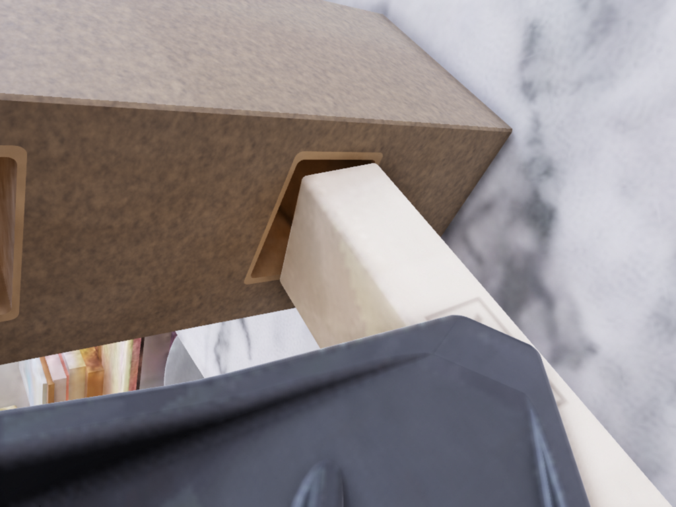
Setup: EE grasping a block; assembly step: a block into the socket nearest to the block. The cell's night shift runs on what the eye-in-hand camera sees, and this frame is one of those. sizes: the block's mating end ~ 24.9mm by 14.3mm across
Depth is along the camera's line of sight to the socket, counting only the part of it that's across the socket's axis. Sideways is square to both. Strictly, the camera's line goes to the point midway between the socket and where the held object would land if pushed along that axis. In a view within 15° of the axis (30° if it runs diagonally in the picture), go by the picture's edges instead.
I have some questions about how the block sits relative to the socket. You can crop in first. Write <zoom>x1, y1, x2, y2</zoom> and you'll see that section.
<zoom>230, 70, 490, 330</zoom>
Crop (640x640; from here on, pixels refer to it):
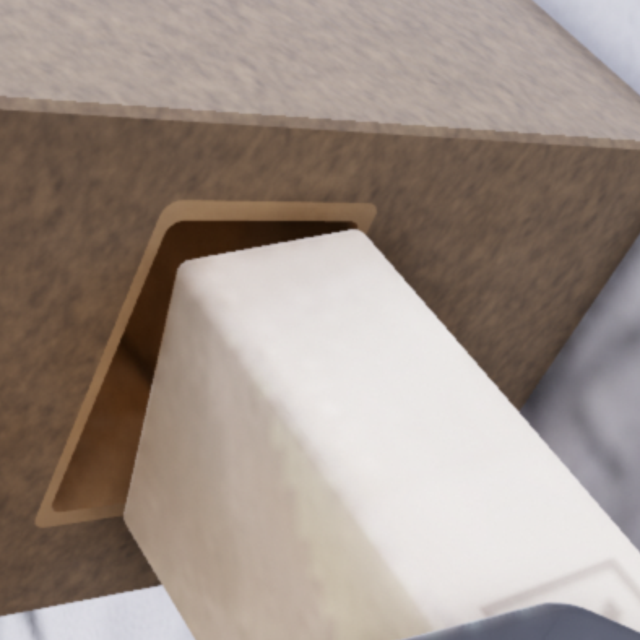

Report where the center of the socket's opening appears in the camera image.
(200, 372)

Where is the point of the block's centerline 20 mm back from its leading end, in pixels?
(386, 591)

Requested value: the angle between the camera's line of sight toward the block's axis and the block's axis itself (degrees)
55°

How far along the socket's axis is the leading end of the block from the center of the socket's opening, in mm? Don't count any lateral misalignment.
2.3 mm

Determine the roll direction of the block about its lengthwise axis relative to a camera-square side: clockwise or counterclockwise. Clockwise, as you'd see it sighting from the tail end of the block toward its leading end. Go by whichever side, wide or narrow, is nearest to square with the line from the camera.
Clockwise

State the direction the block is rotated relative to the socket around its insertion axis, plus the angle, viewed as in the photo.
counterclockwise, 11°

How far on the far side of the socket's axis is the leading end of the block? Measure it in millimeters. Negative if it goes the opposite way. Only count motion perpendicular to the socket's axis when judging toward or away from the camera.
-0.3
